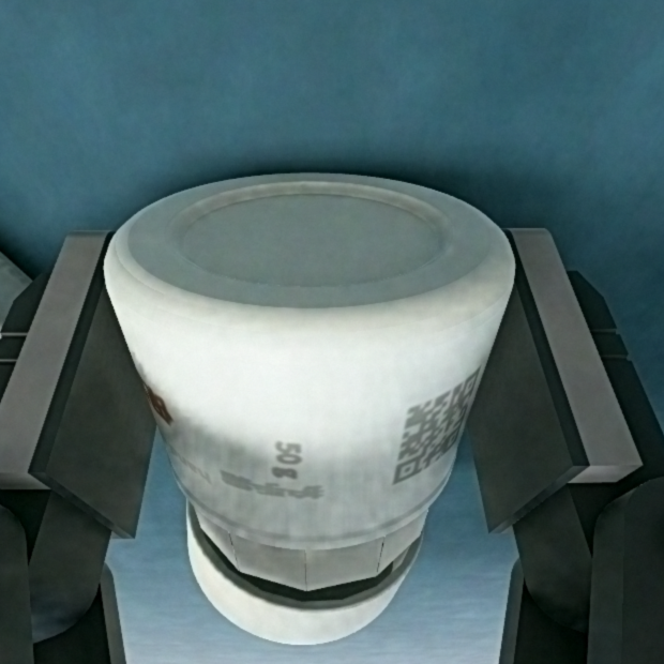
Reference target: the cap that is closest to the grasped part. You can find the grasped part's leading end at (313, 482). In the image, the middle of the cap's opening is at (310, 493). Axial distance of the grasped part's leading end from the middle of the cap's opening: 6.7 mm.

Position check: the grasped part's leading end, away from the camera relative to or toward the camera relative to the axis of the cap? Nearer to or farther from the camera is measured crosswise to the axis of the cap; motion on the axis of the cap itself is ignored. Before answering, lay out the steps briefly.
Leading end at (313, 482), cap at (310, 493)
Gap along the axis ≈ 6.7 mm
Pushed straight in, it lands at (308, 500)
Its miss has a component of 7.4 px toward the camera
Scale that way ≈ 3.8 px/mm
Offset = 7.4 / 3.8 = 1.9 mm
Answer: Toward

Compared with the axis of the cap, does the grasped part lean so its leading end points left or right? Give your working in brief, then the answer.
Leading end at (313, 482)
30 mm back along its center line: (311, 356)
If it were straight, that would be at (342, 366)
The difference has a component of 32.4 px left
At about 6.6 px/mm, that's 32.4 / 6.6 = 4.9 mm
Its tail end leans asin(4.9 / 30) = 9° that way, so its leading end points right
Answer: Right

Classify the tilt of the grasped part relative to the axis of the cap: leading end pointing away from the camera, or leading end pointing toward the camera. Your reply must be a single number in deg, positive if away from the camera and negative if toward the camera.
-2

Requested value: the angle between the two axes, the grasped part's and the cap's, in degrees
10°
